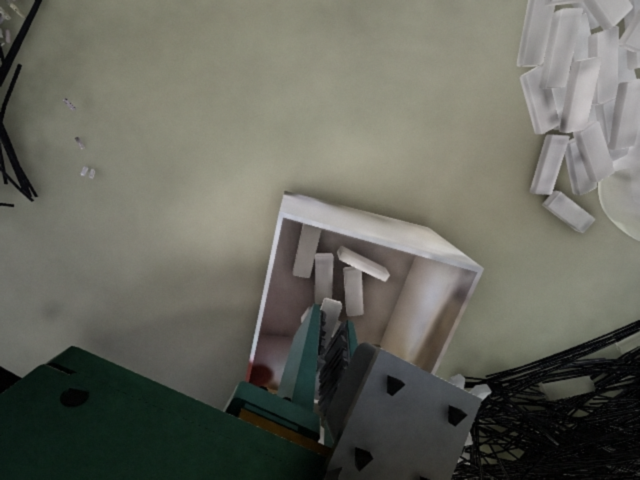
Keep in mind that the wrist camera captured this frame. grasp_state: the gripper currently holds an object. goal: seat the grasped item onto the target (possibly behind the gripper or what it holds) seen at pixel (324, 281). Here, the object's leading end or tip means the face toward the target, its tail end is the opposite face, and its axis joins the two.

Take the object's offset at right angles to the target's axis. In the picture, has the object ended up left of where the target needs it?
Yes
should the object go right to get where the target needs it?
yes
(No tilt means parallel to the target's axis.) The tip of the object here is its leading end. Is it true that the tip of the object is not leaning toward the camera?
Yes
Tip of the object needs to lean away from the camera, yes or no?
No
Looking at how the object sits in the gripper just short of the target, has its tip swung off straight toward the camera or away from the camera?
Its tip has swung 8° away from the camera.
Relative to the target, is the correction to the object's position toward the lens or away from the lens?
Toward the lens
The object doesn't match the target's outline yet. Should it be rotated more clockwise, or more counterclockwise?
It should be rotated more counterclockwise.
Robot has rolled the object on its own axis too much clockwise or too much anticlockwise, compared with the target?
clockwise
